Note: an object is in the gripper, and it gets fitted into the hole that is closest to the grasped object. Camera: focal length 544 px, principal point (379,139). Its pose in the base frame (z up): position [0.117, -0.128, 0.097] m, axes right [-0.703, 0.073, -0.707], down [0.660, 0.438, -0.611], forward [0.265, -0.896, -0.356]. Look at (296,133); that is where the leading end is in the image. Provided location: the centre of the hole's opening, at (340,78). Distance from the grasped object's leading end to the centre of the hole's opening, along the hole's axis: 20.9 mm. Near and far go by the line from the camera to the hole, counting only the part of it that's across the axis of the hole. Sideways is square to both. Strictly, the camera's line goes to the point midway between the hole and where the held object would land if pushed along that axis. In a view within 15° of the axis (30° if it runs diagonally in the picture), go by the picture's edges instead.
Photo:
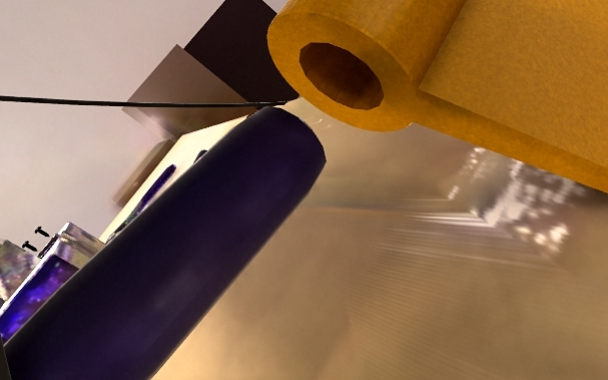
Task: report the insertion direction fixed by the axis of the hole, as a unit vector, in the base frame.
[-0.69, -0.72, 0.00]

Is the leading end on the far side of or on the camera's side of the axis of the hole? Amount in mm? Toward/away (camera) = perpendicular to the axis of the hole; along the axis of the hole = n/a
3 mm to the camera's side

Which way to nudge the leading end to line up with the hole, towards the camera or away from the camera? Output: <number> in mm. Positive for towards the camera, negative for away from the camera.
-3

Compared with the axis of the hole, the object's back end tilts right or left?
Left

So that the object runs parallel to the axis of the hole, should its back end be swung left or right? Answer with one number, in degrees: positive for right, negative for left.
8

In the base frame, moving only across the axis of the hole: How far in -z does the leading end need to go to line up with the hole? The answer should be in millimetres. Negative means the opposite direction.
2

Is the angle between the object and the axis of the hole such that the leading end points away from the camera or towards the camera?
Away

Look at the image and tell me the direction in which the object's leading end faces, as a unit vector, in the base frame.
[-0.63, -0.76, -0.17]

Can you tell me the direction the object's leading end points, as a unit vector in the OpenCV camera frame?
[0.51, -0.64, 0.57]
